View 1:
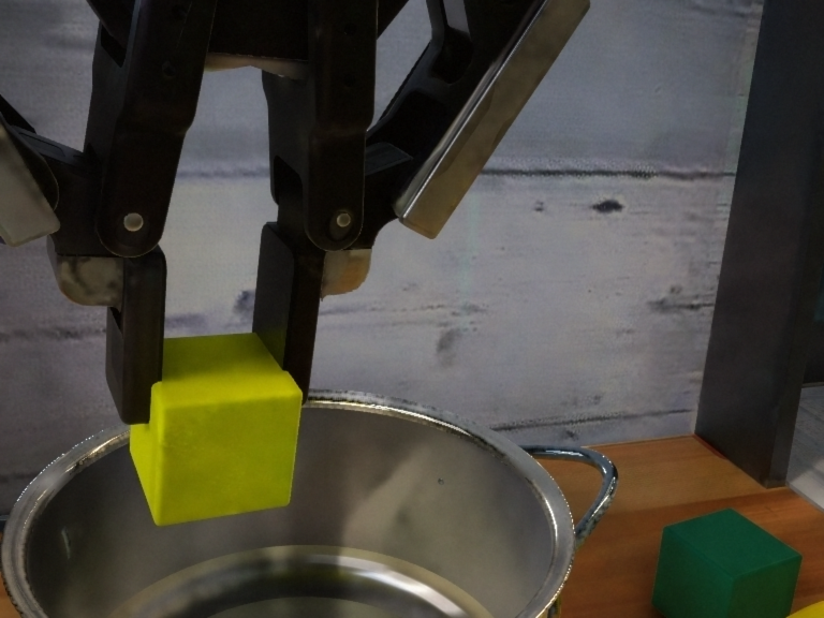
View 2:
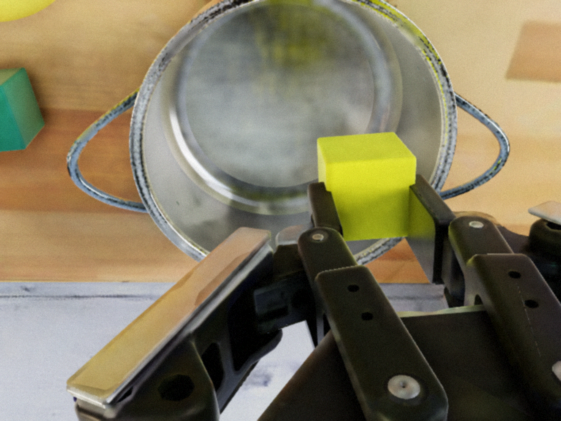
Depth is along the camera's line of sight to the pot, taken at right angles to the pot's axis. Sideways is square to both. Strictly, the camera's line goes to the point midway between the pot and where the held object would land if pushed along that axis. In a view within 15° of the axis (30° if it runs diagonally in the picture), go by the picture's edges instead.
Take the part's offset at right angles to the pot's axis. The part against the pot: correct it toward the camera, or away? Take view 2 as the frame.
toward the camera
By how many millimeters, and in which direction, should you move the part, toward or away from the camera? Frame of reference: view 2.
8.6 mm toward the camera
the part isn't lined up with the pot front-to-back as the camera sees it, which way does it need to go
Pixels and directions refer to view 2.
forward, toward the camera
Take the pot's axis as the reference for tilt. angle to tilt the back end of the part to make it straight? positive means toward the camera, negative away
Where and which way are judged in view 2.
-7.6°
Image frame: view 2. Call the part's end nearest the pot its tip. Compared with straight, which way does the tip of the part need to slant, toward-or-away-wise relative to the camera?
Toward the camera
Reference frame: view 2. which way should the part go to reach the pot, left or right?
left
